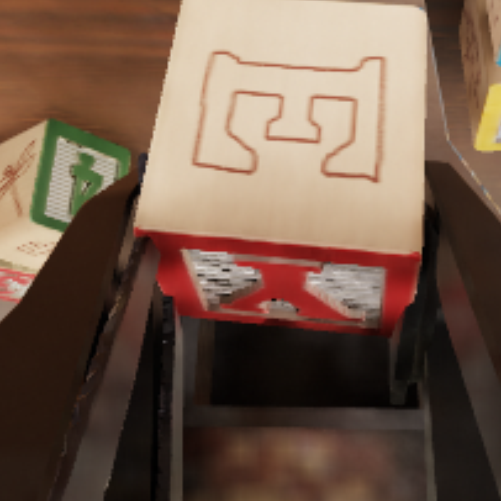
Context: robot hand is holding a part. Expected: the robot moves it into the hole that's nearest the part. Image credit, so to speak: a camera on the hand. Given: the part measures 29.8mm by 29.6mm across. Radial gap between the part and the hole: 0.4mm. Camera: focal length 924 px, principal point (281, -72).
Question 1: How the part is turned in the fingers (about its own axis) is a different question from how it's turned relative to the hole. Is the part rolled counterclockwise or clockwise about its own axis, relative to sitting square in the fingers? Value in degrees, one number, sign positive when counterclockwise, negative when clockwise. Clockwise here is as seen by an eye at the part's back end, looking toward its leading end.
-5
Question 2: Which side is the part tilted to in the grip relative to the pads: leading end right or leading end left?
Right
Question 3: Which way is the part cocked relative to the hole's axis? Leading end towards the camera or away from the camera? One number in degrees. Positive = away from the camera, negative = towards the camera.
0
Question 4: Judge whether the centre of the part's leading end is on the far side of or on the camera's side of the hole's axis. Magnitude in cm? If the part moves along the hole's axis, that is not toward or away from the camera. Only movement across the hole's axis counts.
0.7 cm to the far side
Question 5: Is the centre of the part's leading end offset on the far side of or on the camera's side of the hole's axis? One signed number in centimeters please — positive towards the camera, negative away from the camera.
-0.7
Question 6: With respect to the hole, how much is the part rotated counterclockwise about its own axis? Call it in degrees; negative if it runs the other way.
-5
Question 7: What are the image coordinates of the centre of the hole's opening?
(311, 285)
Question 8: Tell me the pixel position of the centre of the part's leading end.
(300, 212)
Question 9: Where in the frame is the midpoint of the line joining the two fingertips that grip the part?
(295, 198)
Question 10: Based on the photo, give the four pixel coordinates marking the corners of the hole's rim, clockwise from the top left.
(209, 179), (414, 180), (430, 409), (192, 405)
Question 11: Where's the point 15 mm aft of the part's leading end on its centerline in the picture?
(295, 165)
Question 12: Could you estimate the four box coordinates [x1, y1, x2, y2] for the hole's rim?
[192, 179, 430, 409]
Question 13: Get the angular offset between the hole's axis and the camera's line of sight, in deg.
17
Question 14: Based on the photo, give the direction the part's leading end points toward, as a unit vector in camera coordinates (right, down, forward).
[0.06, 0.62, 0.78]
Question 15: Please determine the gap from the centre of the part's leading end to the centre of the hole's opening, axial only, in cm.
1.0
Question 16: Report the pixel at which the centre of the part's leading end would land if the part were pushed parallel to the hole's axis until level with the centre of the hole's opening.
(302, 239)
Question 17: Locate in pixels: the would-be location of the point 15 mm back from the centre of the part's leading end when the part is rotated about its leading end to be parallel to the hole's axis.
(296, 166)
